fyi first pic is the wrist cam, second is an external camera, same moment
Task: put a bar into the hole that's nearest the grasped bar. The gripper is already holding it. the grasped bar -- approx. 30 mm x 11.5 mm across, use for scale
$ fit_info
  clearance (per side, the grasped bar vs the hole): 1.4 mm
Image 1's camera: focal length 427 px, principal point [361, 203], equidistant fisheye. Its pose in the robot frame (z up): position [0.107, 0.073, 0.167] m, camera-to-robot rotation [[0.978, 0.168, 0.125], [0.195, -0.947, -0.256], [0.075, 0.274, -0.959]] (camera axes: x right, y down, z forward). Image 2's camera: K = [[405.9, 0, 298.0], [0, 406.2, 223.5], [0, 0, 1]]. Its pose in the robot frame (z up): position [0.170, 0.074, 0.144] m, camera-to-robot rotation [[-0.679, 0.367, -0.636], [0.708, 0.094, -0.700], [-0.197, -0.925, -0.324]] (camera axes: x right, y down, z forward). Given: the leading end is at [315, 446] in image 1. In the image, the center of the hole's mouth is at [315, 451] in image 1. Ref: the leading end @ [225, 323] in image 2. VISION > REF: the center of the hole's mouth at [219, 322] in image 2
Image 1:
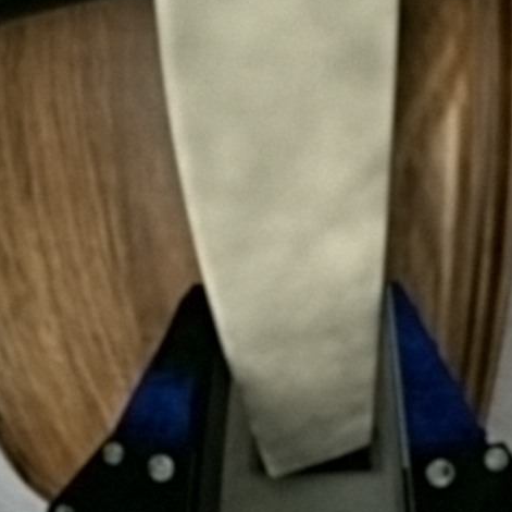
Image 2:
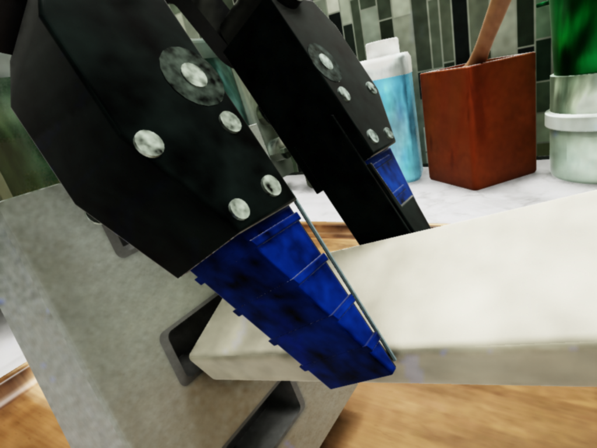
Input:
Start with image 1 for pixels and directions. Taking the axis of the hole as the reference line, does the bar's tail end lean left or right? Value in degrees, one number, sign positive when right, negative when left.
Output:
0
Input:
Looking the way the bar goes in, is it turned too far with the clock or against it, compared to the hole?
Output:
Against it
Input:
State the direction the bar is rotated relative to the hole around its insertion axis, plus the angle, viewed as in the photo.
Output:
counterclockwise, 21°
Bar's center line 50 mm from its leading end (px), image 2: [371, 306]
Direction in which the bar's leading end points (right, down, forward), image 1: [-0.02, 0.85, 0.52]
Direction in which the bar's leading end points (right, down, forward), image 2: [-0.74, 0.23, 0.63]
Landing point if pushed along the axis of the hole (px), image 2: [219, 323]
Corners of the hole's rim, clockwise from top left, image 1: [261, 431], [370, 429], [374, 470], [257, 472]
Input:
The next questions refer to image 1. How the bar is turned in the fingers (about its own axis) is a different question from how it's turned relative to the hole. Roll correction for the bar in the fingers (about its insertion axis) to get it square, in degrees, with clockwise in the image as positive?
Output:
22°
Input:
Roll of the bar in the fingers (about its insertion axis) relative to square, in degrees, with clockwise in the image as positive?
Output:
-22°
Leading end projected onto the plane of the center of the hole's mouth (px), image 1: [315, 451]
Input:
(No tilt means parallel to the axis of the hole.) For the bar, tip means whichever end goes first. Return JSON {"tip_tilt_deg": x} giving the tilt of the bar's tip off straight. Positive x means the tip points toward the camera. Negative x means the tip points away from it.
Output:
{"tip_tilt_deg": -4}
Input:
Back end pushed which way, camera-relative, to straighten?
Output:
Away from the camera.
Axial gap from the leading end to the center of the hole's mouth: 3 mm
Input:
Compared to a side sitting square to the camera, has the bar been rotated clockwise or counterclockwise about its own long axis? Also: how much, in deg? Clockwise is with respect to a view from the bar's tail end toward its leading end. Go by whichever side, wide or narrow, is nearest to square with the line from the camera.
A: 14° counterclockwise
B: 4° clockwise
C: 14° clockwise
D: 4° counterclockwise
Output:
A
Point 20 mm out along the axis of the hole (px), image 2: [268, 321]
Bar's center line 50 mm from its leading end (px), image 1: [300, 335]
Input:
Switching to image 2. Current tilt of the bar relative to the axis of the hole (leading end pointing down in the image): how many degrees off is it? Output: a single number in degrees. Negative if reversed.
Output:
3
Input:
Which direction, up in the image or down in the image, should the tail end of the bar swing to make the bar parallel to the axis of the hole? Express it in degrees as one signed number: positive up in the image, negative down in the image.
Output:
-3
